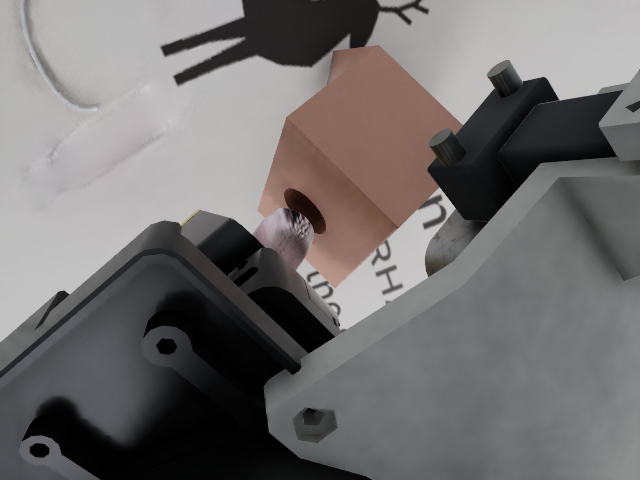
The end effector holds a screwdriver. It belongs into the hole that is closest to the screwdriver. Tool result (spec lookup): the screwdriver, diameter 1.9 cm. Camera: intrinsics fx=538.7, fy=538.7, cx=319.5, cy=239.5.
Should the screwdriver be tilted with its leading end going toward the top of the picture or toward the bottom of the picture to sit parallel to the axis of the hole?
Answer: Down
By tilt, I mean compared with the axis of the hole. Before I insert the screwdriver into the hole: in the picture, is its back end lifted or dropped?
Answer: Dropped
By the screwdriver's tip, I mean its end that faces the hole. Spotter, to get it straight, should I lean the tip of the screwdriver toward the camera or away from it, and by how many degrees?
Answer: Toward the camera, 11°
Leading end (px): (296,221)
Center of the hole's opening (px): (304,211)
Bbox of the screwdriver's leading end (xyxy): [276, 204, 315, 236]
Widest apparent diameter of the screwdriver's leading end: 44 px
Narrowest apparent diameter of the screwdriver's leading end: 24 px
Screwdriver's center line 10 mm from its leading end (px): (281,241)
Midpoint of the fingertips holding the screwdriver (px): (240,290)
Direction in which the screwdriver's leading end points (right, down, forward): [0.46, -0.71, 0.54]
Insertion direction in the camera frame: [0.68, -0.63, 0.38]
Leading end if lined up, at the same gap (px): (295,220)
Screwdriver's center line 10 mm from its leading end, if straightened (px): (275,239)
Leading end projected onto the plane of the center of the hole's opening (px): (305,212)
